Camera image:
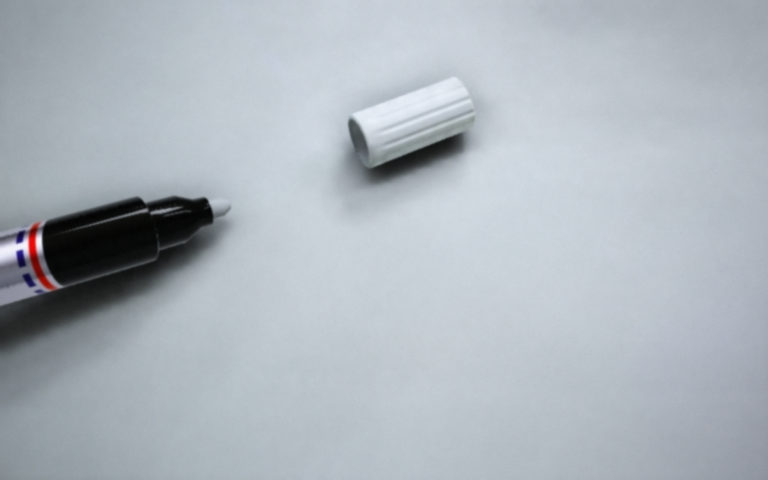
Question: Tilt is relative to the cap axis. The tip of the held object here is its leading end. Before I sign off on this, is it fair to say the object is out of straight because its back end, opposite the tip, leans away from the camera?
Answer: No

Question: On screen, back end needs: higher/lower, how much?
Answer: Lower, 5°

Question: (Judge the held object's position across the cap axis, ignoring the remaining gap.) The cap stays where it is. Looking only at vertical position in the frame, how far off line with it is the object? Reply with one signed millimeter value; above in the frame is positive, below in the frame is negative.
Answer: -3 mm

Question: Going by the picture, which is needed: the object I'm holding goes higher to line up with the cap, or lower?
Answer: higher
